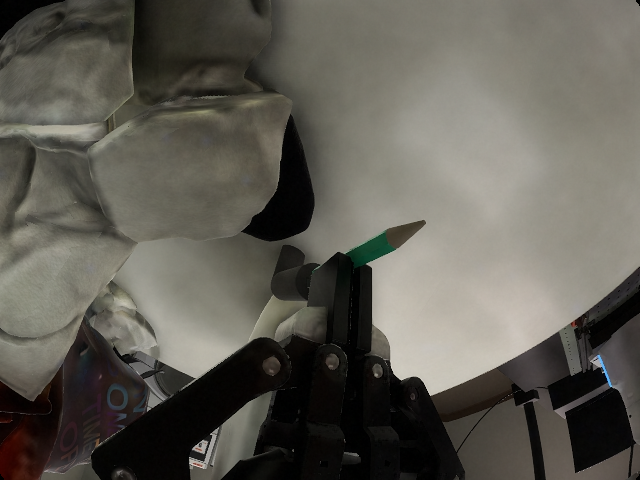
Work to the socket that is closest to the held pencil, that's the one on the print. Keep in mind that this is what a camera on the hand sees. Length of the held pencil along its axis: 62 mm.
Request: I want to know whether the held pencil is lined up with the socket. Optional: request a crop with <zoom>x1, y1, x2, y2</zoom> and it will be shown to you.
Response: <zoom>260, 220, 360, 320</zoom>
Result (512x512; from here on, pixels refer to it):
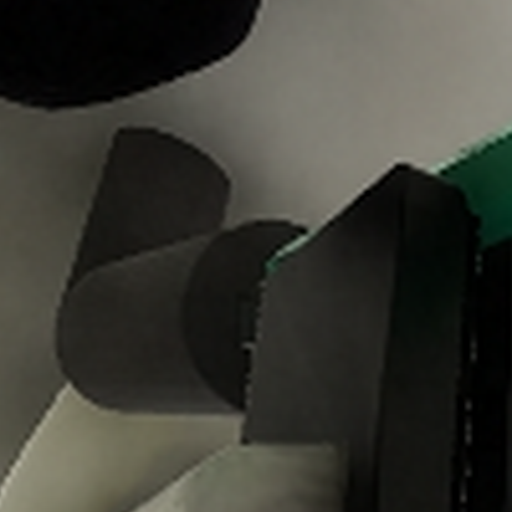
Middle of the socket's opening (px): (277, 318)
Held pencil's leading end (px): (301, 283)
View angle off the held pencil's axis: 37 deg
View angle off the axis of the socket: 24 deg
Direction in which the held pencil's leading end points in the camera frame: [-0.54, 0.36, 0.76]
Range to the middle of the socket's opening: 13.8 cm
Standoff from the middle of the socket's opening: 8.1 mm
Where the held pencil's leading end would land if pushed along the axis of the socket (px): (267, 290)
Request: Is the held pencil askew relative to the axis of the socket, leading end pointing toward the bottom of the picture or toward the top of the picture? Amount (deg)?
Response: Down, 9 deg
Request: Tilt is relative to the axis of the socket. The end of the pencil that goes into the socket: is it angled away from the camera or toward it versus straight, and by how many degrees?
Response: Toward the camera, 11°
